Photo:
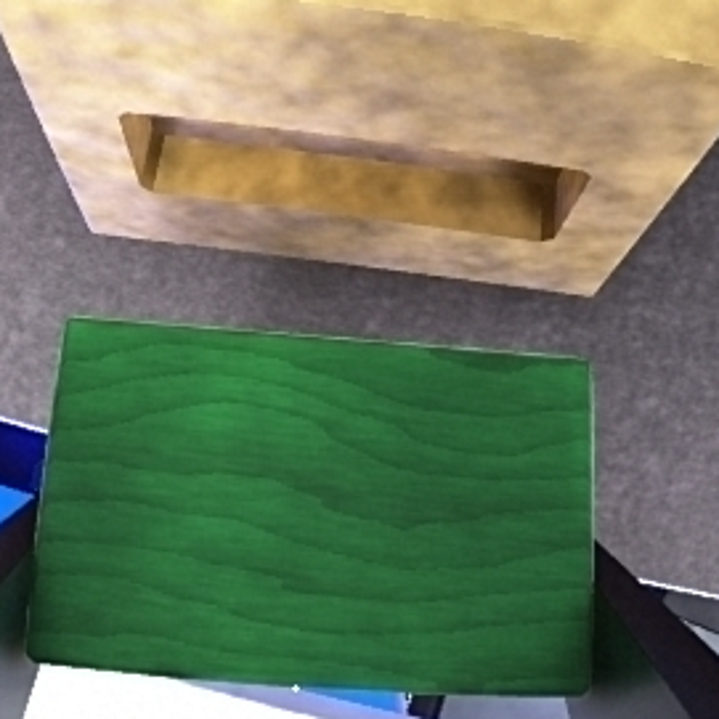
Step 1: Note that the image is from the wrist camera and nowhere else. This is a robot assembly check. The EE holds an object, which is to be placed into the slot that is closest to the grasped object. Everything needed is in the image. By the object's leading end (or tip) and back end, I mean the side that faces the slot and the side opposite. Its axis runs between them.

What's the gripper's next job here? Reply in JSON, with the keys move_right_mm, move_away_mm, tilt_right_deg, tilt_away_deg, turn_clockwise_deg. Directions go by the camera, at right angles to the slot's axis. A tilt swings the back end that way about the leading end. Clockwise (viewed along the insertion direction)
{"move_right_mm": 0.0, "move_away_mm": 9.2, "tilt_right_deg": -3, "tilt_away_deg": 2, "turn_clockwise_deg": -2}
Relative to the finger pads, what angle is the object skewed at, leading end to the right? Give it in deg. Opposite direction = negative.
0
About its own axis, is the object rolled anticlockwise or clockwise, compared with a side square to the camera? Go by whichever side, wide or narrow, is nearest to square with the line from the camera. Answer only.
clockwise
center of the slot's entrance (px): (350, 179)
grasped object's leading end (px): (326, 363)
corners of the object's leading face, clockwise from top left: (63, 311), (595, 354), (544, 406), (93, 370)
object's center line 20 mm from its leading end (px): (317, 500)
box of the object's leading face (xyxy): [63, 311, 595, 406]
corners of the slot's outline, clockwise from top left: (116, 111), (594, 172), (551, 243), (141, 191)
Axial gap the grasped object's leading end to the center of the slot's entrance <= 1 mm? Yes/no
no
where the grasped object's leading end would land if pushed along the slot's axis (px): (353, 154)
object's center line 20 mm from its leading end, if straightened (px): (308, 500)
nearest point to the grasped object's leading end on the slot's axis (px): (324, 379)
